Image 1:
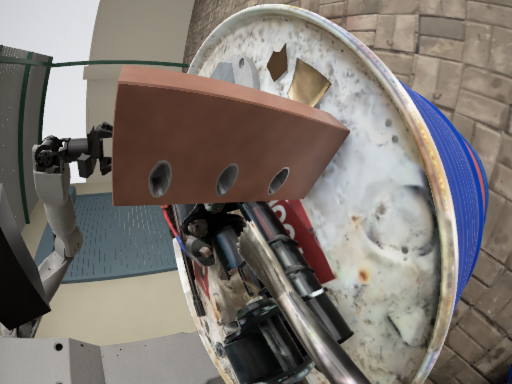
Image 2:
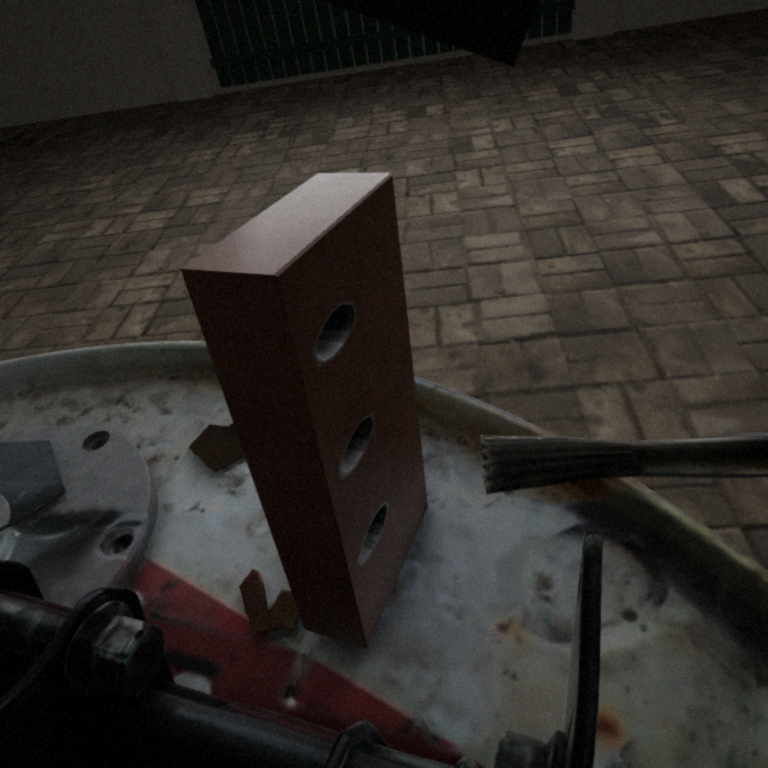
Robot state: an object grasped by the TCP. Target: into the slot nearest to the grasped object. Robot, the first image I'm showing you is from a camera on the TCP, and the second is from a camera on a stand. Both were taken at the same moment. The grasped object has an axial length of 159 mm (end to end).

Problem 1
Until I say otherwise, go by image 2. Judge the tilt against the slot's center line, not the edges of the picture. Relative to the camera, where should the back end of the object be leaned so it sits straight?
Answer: Toward the camera
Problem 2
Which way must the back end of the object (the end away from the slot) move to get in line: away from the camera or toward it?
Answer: Toward it
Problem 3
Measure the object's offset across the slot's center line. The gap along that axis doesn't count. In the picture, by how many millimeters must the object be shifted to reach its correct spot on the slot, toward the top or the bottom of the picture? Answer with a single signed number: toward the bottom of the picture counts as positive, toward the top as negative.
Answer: +0.7 mm
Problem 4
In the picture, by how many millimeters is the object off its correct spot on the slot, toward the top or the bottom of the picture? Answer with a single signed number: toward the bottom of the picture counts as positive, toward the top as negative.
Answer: -0.7 mm
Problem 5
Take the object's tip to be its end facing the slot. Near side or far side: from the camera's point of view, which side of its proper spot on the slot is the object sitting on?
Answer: Near side
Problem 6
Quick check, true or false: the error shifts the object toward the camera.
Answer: True
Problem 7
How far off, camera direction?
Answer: 3.1 mm too close to the camera.
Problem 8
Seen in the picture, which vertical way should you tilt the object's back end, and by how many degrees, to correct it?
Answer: Down, 10°
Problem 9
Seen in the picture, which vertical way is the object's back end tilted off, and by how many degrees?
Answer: Up, 10°
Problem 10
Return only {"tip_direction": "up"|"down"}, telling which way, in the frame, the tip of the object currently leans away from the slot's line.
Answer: {"tip_direction": "down"}
